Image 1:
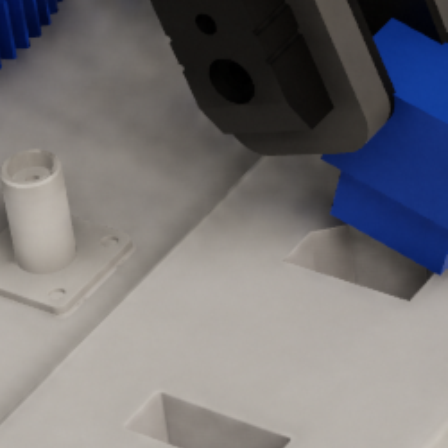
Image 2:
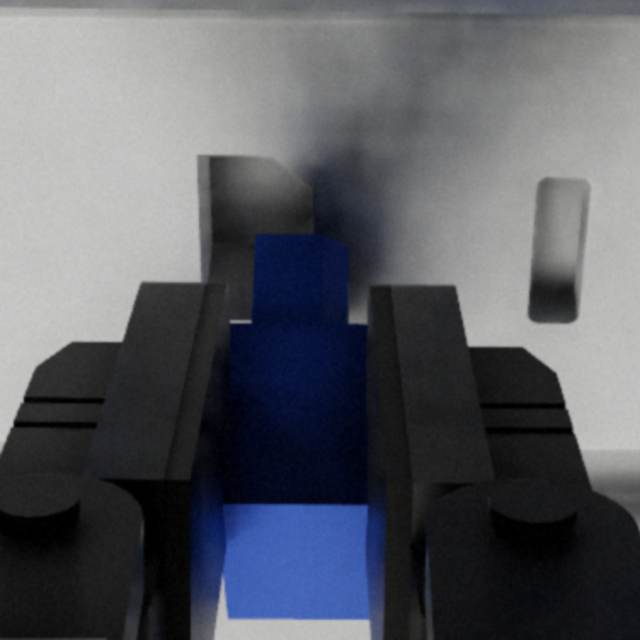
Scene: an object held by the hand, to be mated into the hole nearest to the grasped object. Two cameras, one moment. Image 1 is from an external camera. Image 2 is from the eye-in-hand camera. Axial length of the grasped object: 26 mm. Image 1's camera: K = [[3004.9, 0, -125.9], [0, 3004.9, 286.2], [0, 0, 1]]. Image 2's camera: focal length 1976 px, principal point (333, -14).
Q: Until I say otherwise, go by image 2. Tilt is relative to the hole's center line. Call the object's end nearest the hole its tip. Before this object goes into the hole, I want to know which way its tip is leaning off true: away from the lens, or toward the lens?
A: Toward the lens
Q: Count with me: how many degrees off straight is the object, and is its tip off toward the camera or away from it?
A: 17 degrees, toward the camera.
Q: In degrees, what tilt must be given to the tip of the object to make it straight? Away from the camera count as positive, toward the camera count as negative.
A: +17°
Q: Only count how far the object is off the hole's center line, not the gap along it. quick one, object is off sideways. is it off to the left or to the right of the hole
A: to the right
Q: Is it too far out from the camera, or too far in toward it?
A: Too far out from the camera, 3 mm.
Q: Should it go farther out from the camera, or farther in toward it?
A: Farther in toward the camera, 3 mm.
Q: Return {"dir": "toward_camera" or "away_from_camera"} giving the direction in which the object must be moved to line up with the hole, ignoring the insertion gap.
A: {"dir": "toward_camera"}
